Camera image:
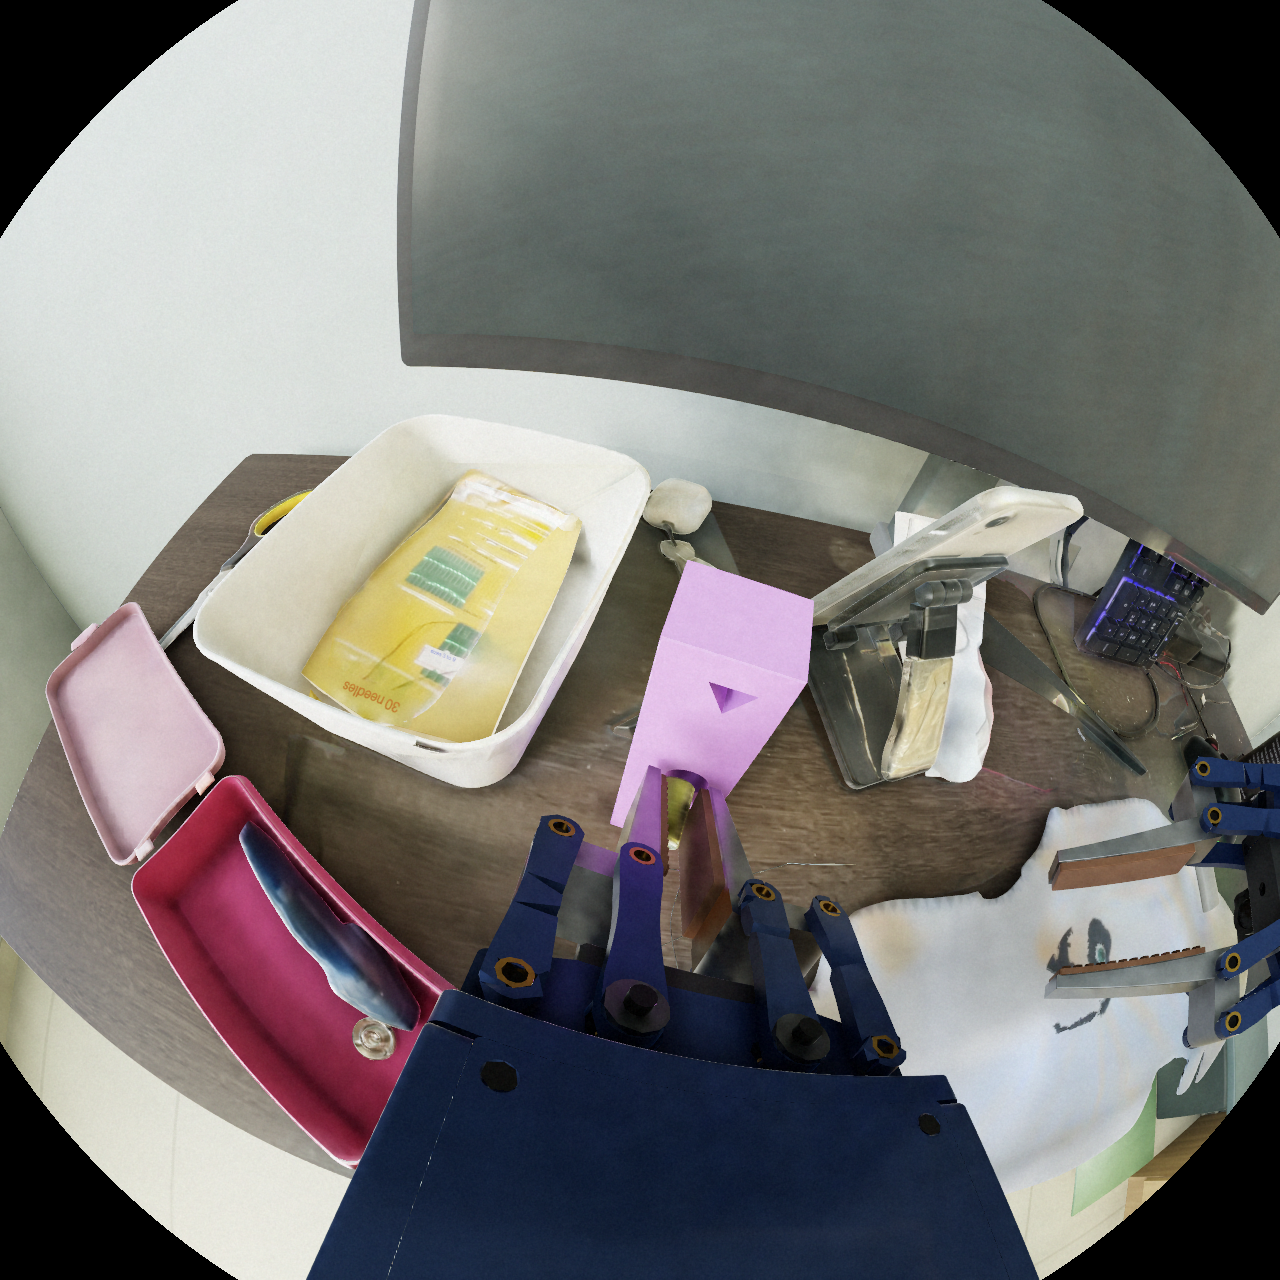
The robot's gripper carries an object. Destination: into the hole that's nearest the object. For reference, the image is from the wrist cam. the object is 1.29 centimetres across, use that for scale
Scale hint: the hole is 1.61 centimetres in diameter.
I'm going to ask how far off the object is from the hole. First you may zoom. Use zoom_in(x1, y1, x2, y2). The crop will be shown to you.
zoom_in(630, 730, 730, 830)
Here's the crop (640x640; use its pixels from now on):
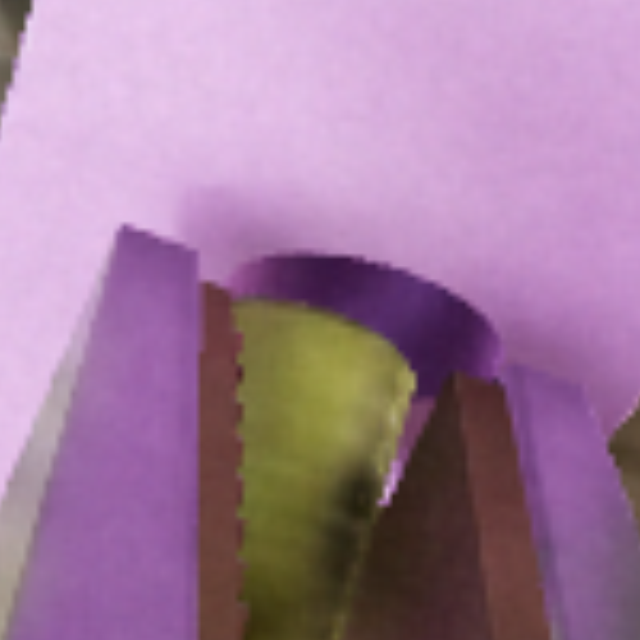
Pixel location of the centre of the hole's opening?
(361, 328)
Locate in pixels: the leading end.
(304, 339)
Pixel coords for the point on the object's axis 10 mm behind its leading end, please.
(257, 508)
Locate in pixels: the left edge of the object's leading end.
(190, 309)
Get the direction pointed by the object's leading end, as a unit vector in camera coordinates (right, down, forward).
[0.28, -0.79, 0.55]
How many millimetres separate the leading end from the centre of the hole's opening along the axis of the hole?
2 mm
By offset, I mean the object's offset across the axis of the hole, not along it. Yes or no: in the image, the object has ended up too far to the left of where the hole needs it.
Yes
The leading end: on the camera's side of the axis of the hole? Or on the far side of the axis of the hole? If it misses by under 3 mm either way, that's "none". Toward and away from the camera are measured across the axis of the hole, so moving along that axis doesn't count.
none
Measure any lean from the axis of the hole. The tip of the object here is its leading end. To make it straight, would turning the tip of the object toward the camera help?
No
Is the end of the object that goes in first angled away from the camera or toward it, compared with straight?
toward
